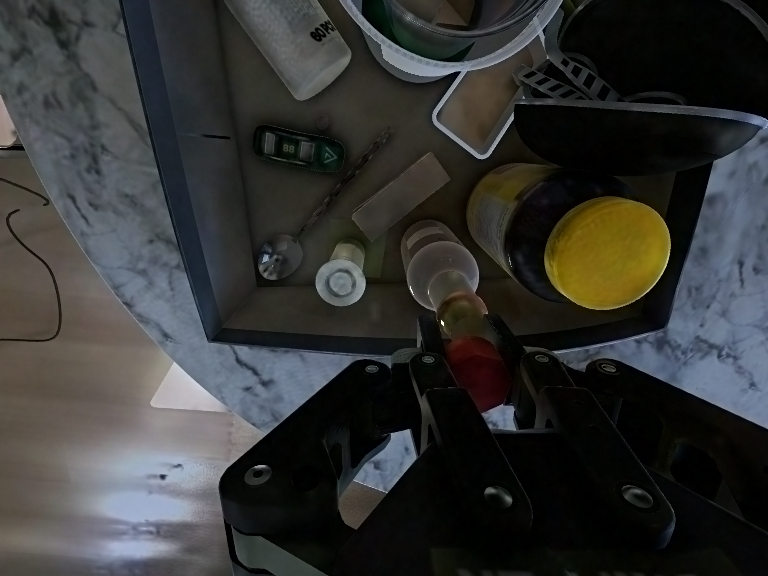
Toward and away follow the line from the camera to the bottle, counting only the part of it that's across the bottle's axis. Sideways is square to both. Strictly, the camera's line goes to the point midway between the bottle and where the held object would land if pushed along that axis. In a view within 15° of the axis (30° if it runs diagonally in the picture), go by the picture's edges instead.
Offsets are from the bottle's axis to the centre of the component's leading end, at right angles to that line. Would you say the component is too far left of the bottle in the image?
Yes

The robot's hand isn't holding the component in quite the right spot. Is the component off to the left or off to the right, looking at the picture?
It's off to the left.

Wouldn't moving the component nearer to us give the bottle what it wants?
No
